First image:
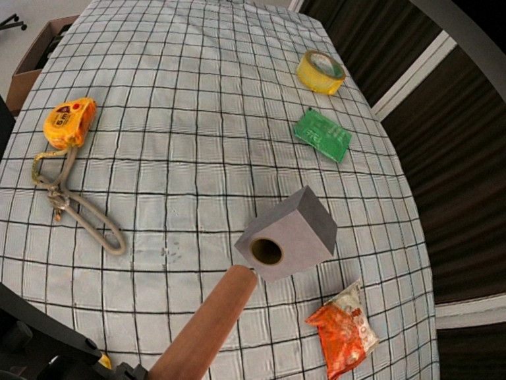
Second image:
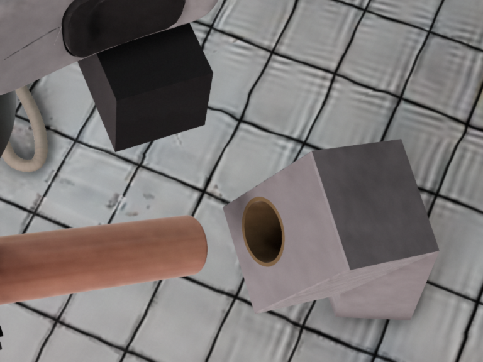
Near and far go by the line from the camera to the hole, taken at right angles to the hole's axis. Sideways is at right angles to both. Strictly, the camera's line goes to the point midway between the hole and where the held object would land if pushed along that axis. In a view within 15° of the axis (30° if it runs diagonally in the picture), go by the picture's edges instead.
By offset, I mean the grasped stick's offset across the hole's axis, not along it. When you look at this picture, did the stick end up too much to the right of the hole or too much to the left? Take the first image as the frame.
left
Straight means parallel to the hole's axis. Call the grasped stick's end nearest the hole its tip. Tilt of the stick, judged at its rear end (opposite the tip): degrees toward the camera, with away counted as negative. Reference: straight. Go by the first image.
3°
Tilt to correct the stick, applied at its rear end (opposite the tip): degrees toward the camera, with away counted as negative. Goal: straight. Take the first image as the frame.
-3°
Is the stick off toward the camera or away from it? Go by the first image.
away
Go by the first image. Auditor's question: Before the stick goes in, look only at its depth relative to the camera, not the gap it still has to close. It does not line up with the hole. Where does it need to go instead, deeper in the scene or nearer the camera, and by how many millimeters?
Nearer the camera, 9 mm
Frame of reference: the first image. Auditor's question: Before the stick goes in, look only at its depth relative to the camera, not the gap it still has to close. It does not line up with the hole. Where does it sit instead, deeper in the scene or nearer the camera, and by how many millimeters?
Deeper in the scene, 9 mm
